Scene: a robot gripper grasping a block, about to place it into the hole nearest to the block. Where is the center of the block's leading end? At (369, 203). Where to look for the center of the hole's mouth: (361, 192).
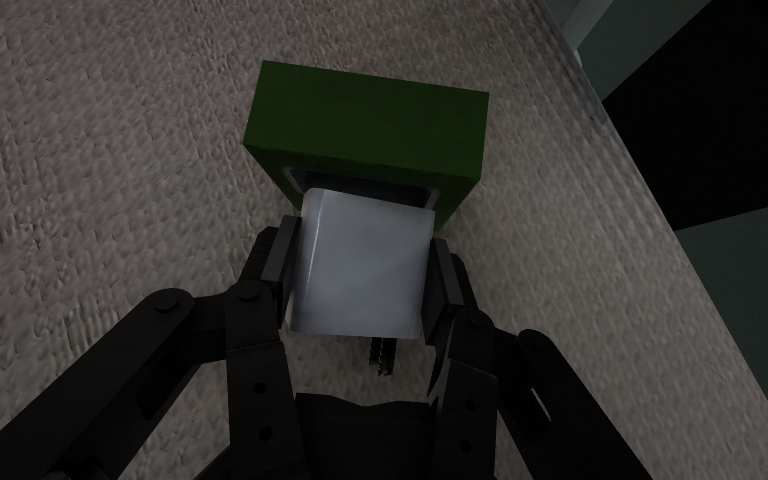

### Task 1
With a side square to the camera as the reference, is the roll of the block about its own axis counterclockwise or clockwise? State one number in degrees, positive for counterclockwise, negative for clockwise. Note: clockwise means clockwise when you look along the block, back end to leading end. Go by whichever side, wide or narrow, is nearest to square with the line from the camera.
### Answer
-16
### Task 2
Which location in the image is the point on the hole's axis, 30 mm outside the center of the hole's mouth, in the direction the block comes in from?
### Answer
(349, 265)
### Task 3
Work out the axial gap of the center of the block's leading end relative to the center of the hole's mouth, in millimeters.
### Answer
4.2 mm
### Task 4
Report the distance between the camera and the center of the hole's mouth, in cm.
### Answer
14.0 cm
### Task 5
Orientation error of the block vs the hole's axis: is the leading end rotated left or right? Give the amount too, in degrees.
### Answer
left, 1°
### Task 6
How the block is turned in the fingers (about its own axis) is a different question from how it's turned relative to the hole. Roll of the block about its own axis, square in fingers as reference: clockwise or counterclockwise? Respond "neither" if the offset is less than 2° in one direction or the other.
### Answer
clockwise
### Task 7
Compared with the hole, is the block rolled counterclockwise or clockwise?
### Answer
clockwise
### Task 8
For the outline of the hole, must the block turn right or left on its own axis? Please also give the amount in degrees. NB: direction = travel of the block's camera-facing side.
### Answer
left, 20°
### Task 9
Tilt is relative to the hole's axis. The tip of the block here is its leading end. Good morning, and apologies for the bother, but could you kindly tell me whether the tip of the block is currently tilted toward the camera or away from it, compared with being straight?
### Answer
Toward
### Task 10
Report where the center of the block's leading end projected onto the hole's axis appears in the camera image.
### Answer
(360, 201)
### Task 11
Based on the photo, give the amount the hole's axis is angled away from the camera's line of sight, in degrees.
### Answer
72°
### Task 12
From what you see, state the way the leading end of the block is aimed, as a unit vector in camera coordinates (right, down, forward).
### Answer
[0.14, -0.99, 0.05]
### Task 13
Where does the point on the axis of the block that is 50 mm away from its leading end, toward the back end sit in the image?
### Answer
(351, 329)
